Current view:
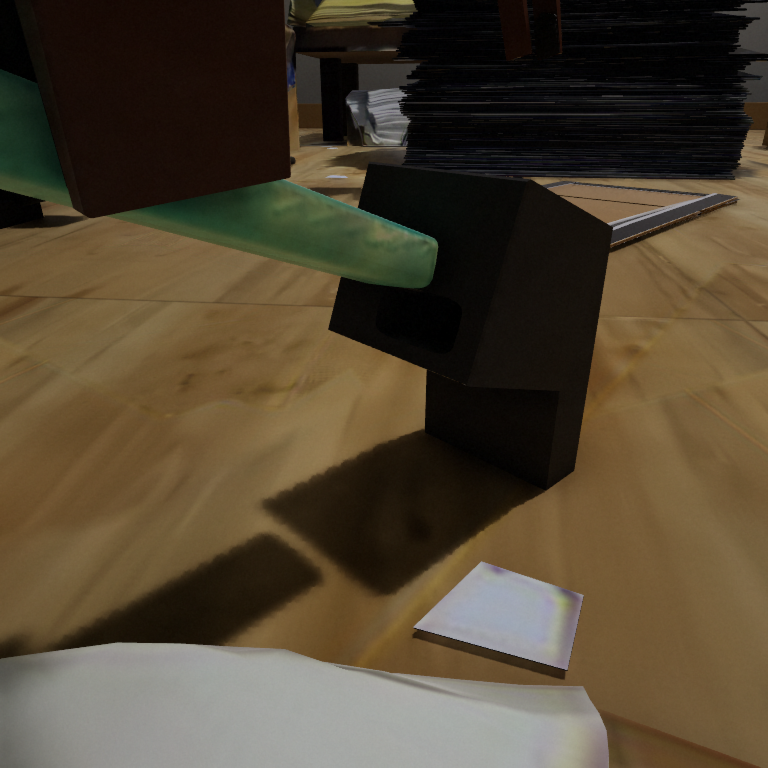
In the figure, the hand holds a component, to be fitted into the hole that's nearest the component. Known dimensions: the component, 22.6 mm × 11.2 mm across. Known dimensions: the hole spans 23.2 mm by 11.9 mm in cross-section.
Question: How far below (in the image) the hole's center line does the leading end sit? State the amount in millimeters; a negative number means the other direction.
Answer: -10.8
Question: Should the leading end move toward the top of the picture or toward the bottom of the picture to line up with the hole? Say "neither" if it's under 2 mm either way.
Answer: down
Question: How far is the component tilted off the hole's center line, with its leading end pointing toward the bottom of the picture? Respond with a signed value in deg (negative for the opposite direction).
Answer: +1
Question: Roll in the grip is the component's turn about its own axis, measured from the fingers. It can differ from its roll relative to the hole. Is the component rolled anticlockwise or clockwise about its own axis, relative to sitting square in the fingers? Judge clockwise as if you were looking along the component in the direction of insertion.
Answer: anticlockwise
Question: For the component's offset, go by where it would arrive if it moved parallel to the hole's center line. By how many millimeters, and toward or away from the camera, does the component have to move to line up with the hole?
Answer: 5.6 mm toward the camera.
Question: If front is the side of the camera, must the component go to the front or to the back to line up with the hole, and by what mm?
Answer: To the front, 5.6 mm.
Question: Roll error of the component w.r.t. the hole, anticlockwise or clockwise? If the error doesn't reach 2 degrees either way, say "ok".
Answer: anticlockwise
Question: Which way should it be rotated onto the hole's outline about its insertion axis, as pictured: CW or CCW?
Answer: CW
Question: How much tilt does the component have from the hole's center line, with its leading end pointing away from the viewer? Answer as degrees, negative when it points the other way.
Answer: +1
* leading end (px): (399, 261)
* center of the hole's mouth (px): (416, 317)
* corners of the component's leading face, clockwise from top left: (367, 234), (443, 238), (433, 291), (359, 281)
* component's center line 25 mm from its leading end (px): (311, 234)
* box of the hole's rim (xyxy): [375, 284, 461, 353]
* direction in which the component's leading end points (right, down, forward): [0.66, 0.05, 0.75]
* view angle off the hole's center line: 40 degrees
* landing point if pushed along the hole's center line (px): (408, 264)
